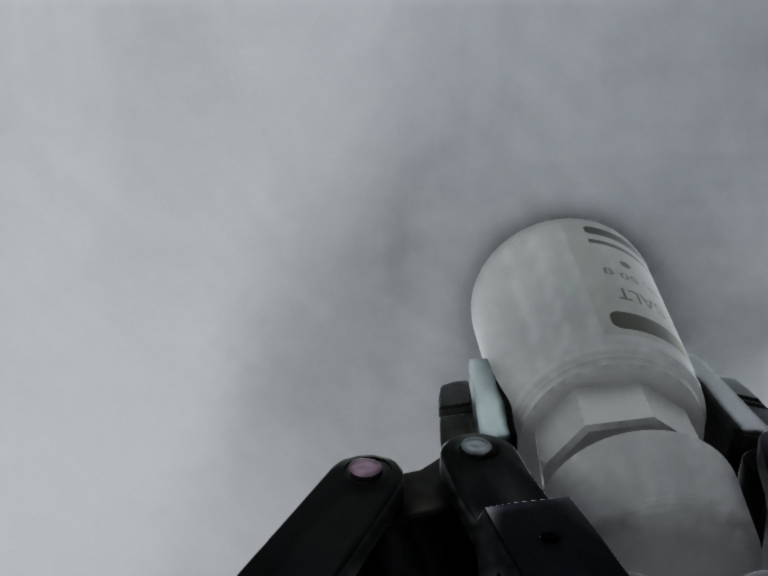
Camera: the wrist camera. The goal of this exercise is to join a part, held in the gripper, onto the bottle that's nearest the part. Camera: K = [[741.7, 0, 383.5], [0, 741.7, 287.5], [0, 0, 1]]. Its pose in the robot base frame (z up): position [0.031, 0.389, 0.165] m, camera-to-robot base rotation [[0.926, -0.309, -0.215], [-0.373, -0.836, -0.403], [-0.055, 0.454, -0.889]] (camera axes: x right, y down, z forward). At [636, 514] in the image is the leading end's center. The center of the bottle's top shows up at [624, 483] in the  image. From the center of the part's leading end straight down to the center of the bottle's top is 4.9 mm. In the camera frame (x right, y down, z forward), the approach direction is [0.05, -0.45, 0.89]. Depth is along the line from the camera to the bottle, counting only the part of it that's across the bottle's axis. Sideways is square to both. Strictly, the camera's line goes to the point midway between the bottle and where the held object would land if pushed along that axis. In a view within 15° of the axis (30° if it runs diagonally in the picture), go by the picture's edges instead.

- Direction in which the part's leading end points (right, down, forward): [0.03, -0.44, 0.90]
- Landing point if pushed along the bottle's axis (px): [629, 493]
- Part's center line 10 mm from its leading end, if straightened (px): [652, 562]
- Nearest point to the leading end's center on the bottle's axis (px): [631, 504]
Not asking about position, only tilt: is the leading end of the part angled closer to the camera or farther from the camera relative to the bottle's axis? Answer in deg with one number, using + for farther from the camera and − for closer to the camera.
+1
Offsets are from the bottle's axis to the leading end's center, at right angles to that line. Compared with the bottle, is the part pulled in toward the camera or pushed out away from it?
Pushed out
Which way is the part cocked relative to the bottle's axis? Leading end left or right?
Left
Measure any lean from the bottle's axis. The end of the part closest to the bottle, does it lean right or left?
It leans left.
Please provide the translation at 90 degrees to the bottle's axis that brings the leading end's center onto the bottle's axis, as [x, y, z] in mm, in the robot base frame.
[-0.3, 2.4, 0.0]
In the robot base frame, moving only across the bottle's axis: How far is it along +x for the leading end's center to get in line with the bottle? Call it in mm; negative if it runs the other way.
0
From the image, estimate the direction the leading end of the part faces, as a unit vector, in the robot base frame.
[-0.03, -0.01, -1.00]
